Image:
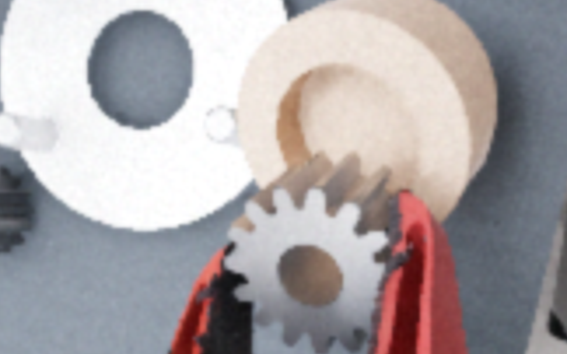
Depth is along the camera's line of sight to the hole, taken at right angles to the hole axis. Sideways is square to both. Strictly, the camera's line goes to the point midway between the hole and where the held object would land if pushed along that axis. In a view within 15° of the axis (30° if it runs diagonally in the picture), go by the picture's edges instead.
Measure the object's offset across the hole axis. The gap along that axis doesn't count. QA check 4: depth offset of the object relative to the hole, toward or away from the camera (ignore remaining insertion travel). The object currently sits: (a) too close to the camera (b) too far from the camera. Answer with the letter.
b
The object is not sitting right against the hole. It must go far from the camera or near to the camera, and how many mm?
Near to the camera, by 3.9 mm.
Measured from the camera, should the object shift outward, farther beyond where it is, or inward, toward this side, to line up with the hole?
Inward
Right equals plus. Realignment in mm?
-16.1 mm
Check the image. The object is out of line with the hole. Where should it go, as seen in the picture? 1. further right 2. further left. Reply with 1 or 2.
2
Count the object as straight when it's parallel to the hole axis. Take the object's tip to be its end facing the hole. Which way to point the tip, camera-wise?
Toward the camera.
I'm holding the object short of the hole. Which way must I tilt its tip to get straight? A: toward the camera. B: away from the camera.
A
